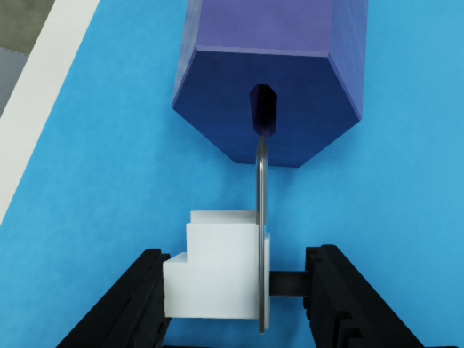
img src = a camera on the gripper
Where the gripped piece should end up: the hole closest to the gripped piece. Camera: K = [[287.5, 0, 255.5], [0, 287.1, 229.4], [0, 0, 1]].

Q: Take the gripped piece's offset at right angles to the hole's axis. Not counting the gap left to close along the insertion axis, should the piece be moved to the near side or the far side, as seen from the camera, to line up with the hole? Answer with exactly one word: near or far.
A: near

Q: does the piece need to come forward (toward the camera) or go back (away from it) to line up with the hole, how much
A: forward, 2.4 mm

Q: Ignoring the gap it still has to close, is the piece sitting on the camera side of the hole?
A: No

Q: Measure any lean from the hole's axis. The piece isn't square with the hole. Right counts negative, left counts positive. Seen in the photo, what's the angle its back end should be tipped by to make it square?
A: 6°

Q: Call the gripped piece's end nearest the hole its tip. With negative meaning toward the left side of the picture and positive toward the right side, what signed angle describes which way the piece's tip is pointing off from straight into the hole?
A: -6°

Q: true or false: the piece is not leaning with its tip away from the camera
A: true
